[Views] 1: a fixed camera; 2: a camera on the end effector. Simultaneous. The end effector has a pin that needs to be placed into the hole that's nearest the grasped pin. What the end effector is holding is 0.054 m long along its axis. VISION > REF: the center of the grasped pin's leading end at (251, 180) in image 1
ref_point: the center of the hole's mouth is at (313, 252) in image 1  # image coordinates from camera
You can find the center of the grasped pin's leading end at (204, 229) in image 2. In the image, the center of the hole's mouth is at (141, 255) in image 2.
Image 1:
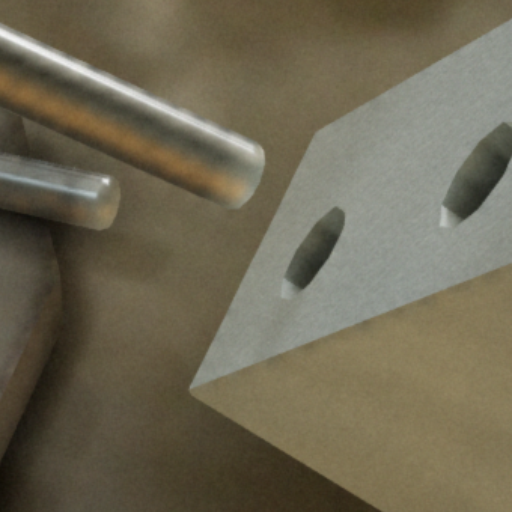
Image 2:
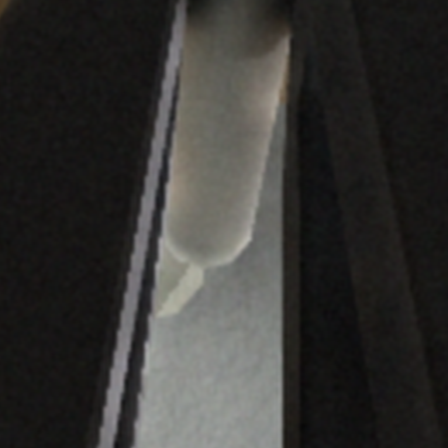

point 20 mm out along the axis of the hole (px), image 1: (143, 144)
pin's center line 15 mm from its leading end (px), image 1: (116, 118)
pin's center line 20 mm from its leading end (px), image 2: (219, 128)
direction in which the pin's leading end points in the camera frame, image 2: [-0.07, 0.50, 0.86]
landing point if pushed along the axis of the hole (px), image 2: (182, 263)
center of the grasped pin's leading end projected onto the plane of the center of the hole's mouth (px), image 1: (323, 226)
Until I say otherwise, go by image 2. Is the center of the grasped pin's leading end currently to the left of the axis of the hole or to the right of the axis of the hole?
right
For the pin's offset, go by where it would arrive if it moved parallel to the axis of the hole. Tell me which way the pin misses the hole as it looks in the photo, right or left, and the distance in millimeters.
Right, 3 millimeters
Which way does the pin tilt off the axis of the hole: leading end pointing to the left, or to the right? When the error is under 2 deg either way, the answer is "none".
right
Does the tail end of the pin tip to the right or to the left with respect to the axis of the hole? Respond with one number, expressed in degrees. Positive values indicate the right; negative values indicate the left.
-10
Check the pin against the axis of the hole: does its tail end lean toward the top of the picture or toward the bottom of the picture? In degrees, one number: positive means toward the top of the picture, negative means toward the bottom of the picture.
1
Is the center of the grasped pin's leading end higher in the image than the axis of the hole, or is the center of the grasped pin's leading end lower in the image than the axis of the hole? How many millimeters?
0 mm
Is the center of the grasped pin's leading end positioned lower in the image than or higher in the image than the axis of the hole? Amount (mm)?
0 mm
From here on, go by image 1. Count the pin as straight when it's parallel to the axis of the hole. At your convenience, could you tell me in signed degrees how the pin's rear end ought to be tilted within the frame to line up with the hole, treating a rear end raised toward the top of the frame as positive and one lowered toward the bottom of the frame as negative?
+8°
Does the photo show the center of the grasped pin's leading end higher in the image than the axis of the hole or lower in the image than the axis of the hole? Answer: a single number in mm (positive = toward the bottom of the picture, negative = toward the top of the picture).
-3
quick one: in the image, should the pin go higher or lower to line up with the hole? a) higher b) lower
b
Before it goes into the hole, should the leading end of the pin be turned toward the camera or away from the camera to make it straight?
toward
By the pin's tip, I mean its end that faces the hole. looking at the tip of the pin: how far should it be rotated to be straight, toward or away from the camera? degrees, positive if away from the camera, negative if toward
-6°
